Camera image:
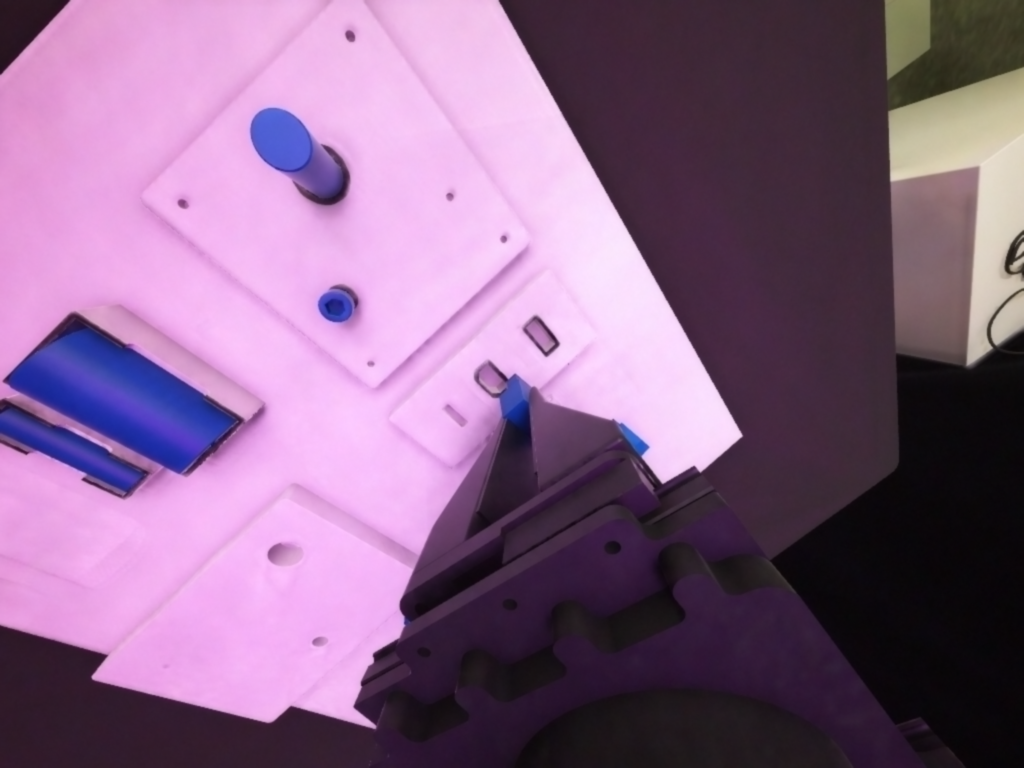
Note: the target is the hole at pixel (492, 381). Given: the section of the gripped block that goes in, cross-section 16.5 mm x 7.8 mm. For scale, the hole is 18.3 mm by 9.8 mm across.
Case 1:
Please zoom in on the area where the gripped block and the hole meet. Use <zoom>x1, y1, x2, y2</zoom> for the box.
<zoom>450, 320, 560, 430</zoom>
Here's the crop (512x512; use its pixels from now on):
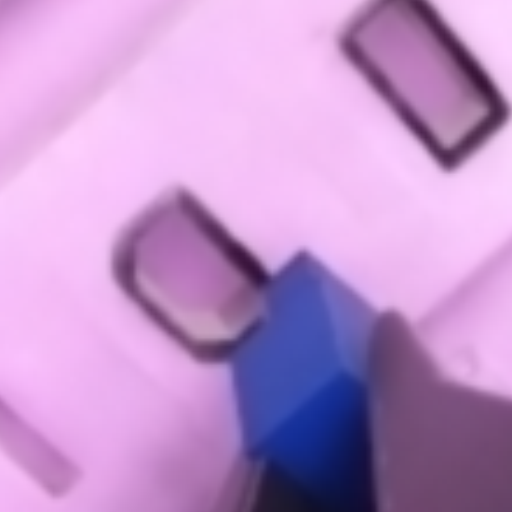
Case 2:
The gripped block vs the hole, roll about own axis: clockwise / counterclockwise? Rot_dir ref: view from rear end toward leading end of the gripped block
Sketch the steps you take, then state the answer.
Across its leading end, its midline runs from (304, 344) to (359, 295)
Matched to the hole, that would run from (301, 341) to (361, 297)
So it's rolled about 6° counterclockwise
=> Counterclockwise
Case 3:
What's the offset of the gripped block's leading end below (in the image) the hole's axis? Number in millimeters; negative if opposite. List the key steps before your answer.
Leading end at (331, 319), hole at (195, 284)
Gap along the axis ≈ 30.0 mm
Pushed straight in, it lands at (262, 233)
Its miss has a component of 46.4 px toward the top of the picture
Scale that way ≈ 7.88 px/mm
Offset = 46.4 / 7.88 = 5.9 mm
=> -5.9
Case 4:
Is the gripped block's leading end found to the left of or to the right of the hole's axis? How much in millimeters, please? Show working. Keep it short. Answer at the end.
Leading end at (331, 319), hole at (195, 284)
Gap along the axis ≈ 30.0 mm
Pushed straight in, it lands at (262, 233)
Its miss has a component of 67.4 px right
Scale that way ≈ 8.15 px/mm
Offset = 67.4 / 8.15 = 8.3 mm
=> Right, 8.3 mm
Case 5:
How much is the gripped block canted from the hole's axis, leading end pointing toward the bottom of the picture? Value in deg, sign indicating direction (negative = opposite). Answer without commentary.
-11
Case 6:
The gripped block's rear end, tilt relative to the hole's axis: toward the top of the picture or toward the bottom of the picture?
Down
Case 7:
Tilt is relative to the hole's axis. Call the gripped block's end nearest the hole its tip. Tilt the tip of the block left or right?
Left
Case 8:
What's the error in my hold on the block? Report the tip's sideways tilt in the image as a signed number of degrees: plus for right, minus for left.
7°
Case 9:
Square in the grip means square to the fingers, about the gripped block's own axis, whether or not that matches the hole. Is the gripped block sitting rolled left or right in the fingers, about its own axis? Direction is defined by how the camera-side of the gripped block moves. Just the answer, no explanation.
Left
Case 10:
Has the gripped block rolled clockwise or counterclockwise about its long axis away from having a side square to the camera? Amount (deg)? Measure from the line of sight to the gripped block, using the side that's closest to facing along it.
Counterclockwise, 30°
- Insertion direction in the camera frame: [-0.25, -0.33, 0.91]
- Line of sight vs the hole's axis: 22°
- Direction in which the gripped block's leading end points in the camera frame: [-0.12, -0.51, 0.85]
